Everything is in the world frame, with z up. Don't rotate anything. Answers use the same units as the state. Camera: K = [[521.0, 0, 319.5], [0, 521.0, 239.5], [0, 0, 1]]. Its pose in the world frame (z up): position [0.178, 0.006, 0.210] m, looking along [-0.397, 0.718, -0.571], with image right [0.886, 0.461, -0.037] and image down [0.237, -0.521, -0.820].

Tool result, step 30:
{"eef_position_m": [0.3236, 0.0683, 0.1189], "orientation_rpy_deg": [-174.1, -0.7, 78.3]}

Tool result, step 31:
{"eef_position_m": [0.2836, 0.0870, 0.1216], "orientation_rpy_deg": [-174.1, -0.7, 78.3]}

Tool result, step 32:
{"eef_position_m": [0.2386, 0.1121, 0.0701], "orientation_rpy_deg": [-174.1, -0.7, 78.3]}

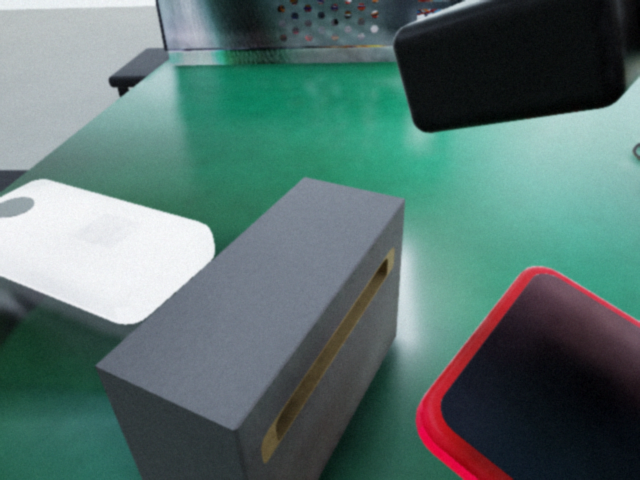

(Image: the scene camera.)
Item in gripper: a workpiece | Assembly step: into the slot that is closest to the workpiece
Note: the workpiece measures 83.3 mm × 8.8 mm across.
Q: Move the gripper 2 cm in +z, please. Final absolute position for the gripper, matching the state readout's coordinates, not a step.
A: [0.2386, 0.1121, 0.0901]

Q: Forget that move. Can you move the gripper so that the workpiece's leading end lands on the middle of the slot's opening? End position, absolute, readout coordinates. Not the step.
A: [0.1972, 0.1030, 0.0584]
